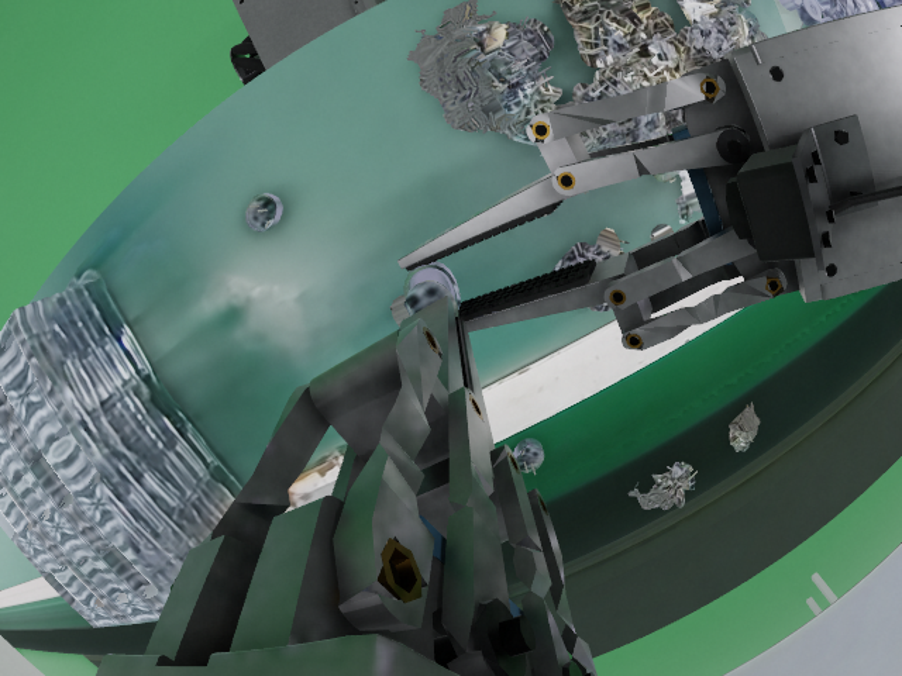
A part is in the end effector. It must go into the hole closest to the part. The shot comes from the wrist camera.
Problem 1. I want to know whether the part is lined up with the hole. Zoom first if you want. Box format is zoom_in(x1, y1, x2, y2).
zoom_in(360, 210, 510, 360)
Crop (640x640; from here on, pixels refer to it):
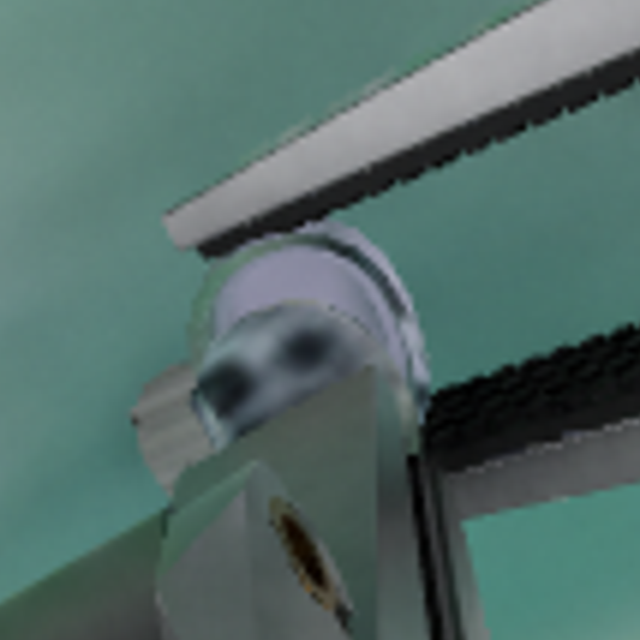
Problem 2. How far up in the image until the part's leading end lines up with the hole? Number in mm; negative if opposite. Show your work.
Leading end at (309, 414), hole at (310, 364)
Gap along the axis ≈ 6.8 mm
Pushed straight in, it lands at (310, 397)
Its miss has a component of 33.8 px down in the image
Scale that way ≈ 9.57 px/mm
Offset = 33.8 / 9.57 = 3.5 mm
=> 3.5
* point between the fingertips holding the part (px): (317, 497)
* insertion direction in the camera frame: [-0.03, -0.31, 0.95]
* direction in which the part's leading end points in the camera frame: [-0.03, -0.42, 0.91]
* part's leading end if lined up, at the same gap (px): (309, 379)
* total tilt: 7°
